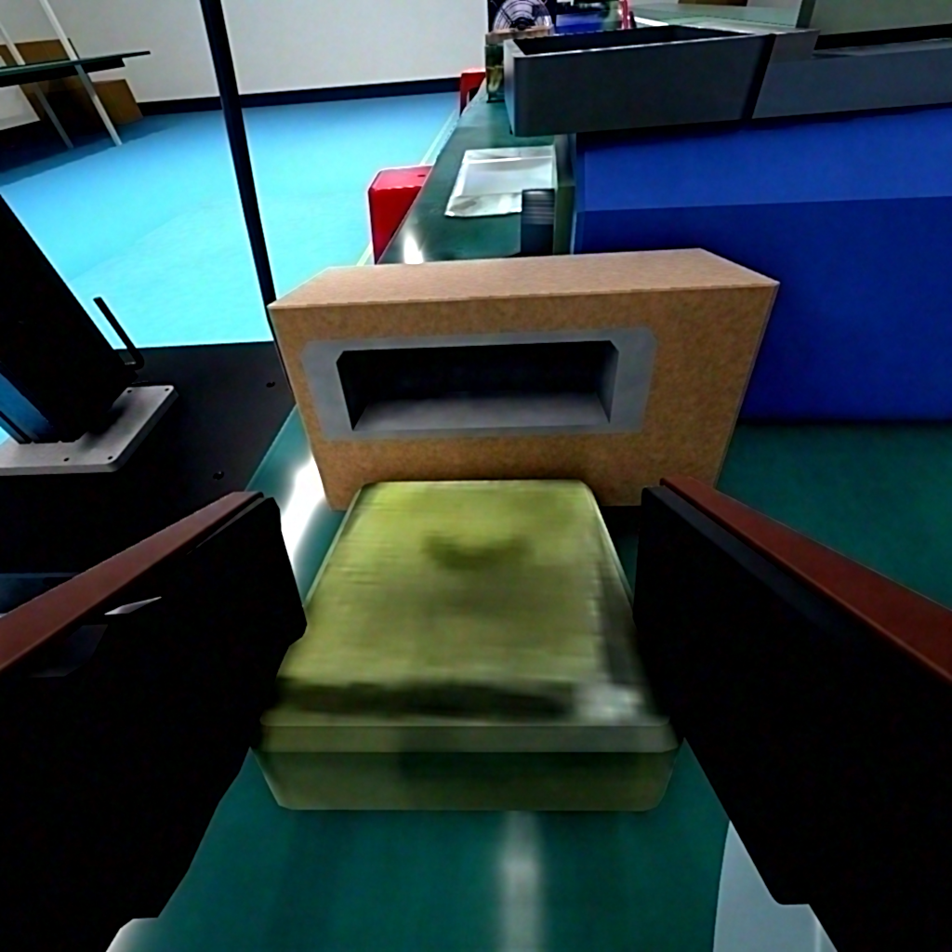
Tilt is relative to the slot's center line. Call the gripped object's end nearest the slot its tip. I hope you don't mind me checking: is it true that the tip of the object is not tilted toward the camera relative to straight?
Yes

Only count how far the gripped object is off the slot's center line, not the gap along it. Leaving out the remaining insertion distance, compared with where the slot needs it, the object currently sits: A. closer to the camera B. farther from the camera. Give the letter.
B

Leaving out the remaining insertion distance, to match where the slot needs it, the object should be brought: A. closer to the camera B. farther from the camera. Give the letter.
A

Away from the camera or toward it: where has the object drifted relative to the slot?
Away from it
